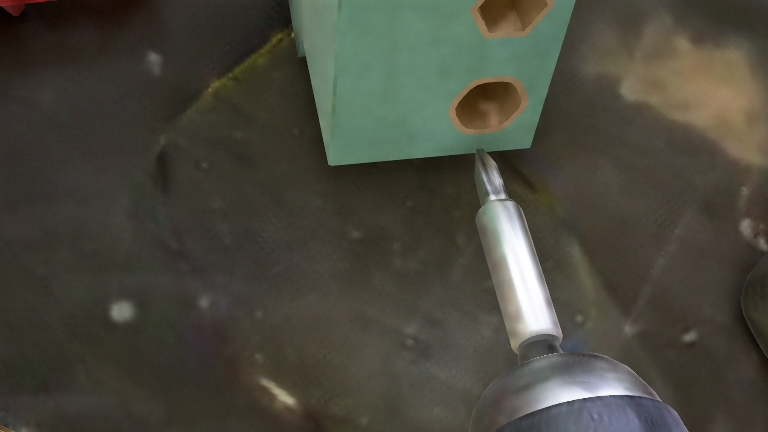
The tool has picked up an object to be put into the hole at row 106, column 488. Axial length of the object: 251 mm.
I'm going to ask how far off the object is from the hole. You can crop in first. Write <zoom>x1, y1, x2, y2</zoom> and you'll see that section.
<zoom>380, 30, 590, 240</zoom>
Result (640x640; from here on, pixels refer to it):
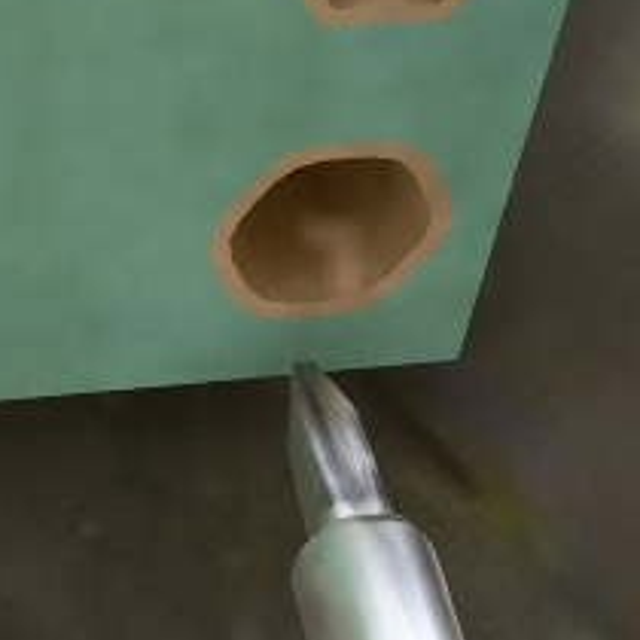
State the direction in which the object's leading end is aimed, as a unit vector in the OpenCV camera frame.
[-0.16, -0.75, 0.64]
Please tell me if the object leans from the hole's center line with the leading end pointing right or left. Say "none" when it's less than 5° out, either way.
none
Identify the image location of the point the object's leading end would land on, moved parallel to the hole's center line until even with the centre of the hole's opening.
(292, 340)
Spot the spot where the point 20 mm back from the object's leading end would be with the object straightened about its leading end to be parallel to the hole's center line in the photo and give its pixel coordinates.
(377, 588)
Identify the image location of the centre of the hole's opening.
(330, 232)
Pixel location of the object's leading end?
(300, 363)
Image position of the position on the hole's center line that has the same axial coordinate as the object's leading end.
(339, 256)
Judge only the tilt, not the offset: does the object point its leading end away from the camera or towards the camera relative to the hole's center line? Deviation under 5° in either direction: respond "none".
none
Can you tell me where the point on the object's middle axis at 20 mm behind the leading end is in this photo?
(368, 579)
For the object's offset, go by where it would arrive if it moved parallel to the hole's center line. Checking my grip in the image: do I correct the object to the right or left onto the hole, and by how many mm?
Right, 4.9 mm
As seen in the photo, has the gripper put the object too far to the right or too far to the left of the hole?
It has put it too far to the left.
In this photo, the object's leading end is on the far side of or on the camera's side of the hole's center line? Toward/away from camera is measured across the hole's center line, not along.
far side
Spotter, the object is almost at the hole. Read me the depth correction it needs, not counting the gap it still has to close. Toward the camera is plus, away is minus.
+9.4 mm
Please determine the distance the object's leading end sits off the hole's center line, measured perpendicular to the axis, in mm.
10.6 mm
